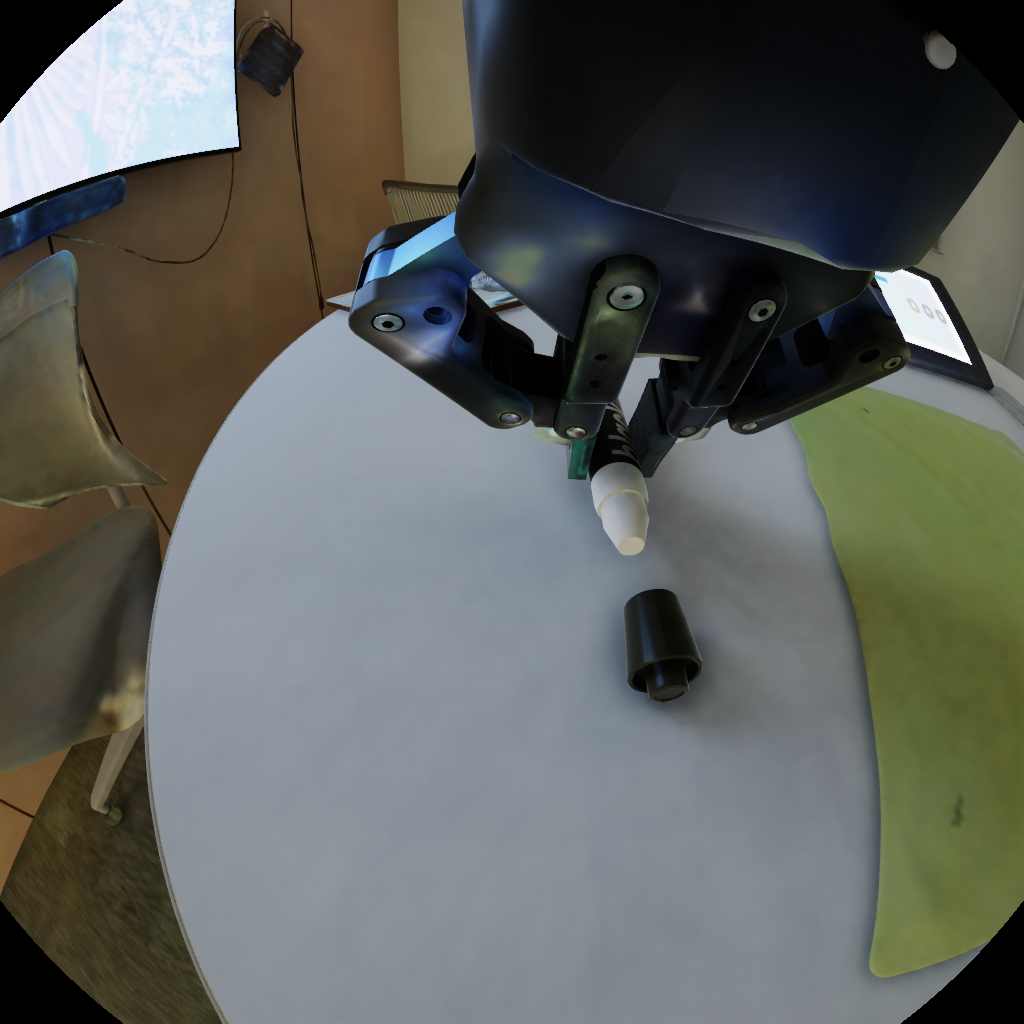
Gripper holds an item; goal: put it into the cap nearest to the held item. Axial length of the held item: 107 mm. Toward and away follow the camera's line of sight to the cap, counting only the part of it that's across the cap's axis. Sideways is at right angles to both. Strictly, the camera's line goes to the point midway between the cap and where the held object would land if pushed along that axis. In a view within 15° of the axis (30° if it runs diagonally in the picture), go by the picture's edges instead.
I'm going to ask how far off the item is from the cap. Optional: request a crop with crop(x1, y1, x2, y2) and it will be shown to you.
crop(550, 460, 800, 710)
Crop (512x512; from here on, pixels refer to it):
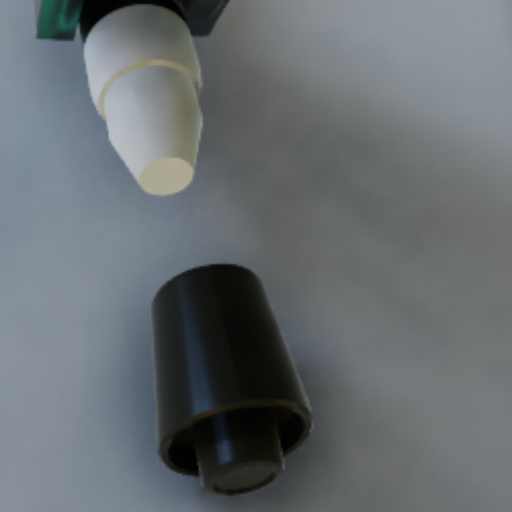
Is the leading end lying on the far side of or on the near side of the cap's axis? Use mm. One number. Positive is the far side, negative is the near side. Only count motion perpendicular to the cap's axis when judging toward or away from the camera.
-9.2
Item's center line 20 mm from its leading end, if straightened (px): [143, 86]
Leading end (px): [166, 177]
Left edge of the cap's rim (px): [155, 311]
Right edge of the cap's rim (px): [258, 286]
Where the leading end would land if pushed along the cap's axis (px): [186, 263]
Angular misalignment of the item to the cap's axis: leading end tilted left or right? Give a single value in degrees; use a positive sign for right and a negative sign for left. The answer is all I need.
-1
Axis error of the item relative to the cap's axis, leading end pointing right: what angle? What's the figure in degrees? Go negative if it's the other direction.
-1
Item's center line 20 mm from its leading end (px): [145, 82]
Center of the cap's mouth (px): [207, 299]
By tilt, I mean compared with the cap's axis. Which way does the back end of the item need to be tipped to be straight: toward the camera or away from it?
The back end needs to be tipped away from the camera.
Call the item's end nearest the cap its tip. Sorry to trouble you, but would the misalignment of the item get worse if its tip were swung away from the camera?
Yes
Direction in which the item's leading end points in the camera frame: [-0.03, 0.69, -0.73]
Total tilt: 2°
